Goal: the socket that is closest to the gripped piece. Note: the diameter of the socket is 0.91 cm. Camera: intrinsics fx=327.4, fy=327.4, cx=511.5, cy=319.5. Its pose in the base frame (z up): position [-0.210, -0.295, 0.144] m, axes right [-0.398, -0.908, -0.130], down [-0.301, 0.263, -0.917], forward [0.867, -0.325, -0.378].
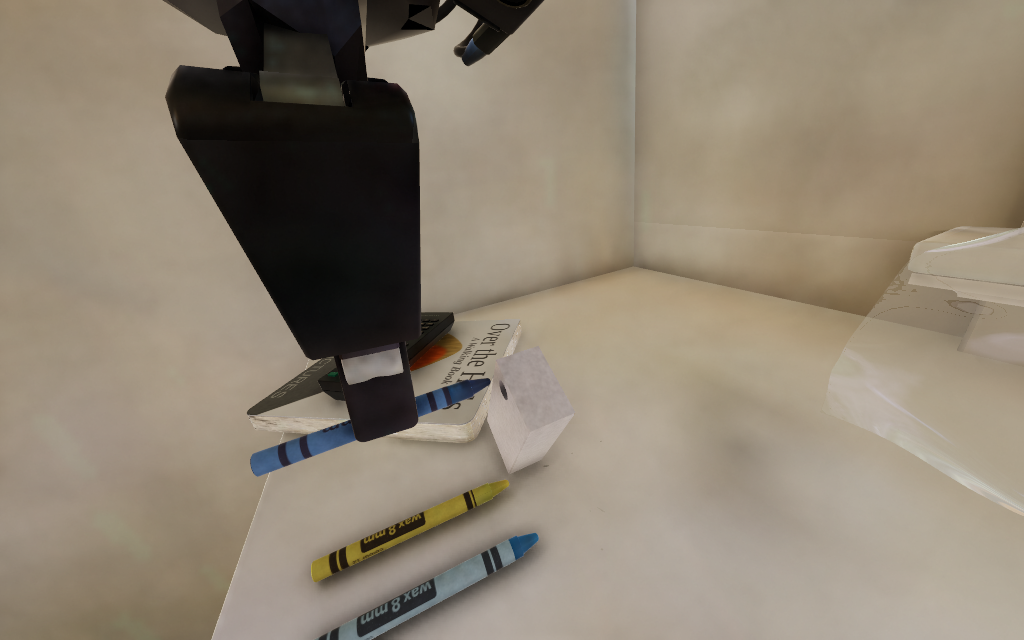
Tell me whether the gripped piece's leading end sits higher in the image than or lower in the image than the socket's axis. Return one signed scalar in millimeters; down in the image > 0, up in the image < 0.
-6
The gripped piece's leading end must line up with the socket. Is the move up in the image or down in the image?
Down
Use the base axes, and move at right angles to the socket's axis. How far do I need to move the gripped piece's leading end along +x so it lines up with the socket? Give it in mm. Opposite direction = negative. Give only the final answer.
-4
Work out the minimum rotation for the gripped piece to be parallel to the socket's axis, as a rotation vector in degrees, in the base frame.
[0, 0, -1]
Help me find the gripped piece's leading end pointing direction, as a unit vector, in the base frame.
[0.02, -1.00, 0.00]
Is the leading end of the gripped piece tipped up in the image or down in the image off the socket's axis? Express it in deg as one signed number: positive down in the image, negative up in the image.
-1
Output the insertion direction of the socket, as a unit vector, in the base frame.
[0.00, -1.00, 0.00]
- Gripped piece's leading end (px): [490, 380]
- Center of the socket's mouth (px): [503, 390]
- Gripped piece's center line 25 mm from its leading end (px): [433, 401]
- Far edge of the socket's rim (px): [500, 390]
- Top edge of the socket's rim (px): [499, 379]
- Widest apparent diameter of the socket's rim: 22 px
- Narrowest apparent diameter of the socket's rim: 5 px
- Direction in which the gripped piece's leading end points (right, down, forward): [0.90, -0.27, 0.34]
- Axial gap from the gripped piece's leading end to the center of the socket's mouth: 4 mm
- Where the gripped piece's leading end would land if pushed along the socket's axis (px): [498, 377]
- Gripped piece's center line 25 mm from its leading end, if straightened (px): [432, 400]
